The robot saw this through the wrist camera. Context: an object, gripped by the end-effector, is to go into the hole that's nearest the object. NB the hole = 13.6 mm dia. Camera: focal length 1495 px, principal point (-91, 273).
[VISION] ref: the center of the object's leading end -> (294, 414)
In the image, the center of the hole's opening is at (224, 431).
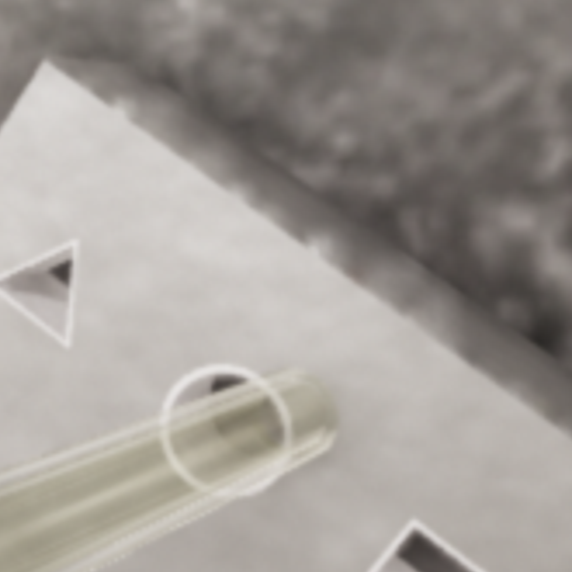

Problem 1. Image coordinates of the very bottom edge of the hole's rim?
(223, 489)
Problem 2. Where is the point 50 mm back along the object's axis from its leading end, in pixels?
(78, 507)
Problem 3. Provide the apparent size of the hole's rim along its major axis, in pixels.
121 px
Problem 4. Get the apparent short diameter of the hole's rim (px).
112 px
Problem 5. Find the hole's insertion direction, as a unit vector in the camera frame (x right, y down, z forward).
[0.45, -0.09, 0.89]
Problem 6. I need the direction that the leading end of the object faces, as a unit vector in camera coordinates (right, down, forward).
[0.58, -0.08, 0.81]
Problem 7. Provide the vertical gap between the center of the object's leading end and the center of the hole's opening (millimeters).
1 mm
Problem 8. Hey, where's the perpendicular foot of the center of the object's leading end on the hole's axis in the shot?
(221, 433)
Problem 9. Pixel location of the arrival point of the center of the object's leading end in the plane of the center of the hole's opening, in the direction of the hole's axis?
(296, 411)
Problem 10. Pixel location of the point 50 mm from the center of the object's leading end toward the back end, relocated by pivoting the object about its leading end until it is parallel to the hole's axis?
(159, 520)
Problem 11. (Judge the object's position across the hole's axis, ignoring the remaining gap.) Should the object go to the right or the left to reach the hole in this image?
The left
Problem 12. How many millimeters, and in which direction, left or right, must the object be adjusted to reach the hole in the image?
8 mm, left
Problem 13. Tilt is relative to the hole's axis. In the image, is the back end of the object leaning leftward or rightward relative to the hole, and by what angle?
Leftward, 8°
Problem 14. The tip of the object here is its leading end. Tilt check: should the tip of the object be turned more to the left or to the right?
left
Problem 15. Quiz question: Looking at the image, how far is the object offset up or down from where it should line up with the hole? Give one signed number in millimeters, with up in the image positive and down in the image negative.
+3 mm
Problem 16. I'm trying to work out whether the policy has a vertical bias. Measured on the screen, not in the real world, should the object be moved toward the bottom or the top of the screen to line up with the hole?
Bottom
